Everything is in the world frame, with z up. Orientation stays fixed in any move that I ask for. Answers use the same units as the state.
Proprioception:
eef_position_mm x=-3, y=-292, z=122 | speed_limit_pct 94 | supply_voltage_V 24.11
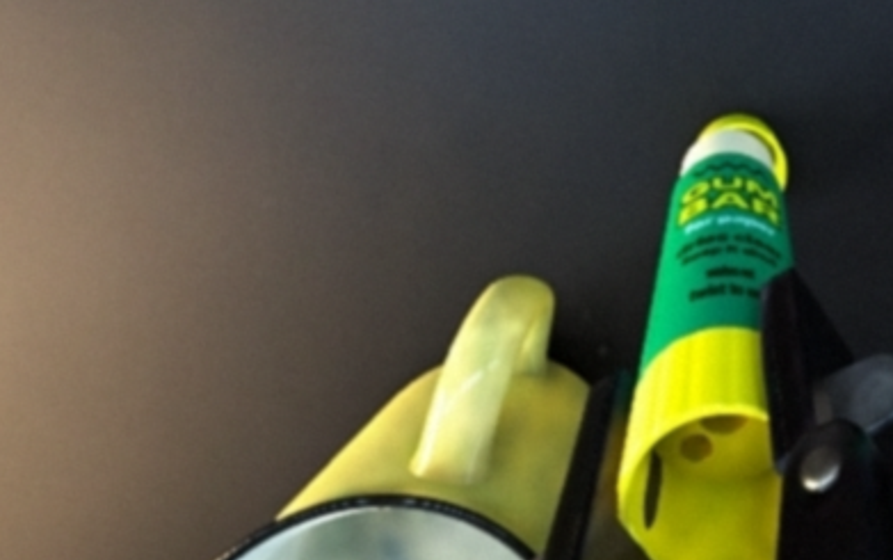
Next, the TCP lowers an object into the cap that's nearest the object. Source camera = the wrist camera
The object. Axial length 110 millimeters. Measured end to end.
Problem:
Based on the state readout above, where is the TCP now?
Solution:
x=-3, y=-292, z=122
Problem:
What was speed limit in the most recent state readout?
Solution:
94%
